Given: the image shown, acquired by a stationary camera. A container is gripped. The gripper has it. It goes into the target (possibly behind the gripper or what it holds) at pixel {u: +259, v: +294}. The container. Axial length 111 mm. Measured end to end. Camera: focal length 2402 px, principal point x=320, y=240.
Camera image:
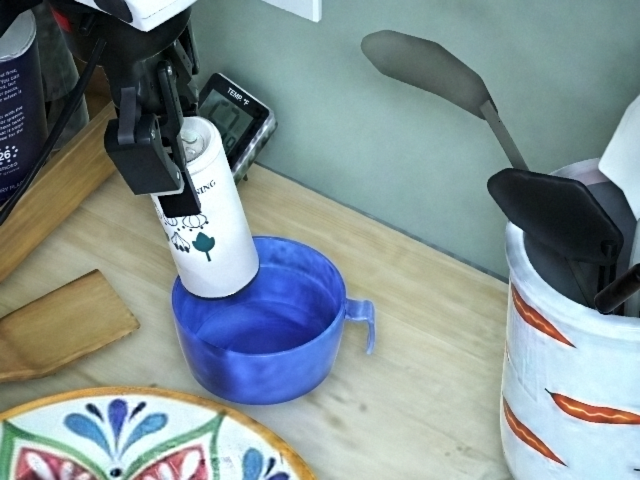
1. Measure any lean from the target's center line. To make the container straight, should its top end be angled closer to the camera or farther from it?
It should be angled farther from the camera.
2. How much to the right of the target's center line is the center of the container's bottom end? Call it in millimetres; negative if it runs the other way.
-23.1
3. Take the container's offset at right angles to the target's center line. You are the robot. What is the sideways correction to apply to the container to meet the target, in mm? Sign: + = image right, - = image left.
+23.1 mm
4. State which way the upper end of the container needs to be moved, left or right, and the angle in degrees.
Right, 11 degrees
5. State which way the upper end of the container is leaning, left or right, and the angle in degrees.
Left, 11 degrees
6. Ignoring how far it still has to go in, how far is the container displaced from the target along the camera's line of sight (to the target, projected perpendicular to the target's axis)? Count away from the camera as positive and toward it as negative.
+5.6 mm
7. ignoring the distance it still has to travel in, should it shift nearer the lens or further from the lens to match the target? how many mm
nearer the lens, 5.6 mm
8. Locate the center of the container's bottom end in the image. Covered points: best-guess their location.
x=220, y=271
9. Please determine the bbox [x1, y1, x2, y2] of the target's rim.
[175, 238, 342, 353]
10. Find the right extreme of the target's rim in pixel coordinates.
x=342, y=290
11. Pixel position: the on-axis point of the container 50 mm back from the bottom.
x=202, y=215
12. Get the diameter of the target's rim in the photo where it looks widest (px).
166 px
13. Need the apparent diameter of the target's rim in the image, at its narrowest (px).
115 px
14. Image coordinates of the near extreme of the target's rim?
x=262, y=354
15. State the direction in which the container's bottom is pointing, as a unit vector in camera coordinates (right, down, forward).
[0.20, 0.69, 0.70]
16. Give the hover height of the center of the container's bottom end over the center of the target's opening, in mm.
15.9 mm
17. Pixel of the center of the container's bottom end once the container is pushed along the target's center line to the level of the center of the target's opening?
x=221, y=289
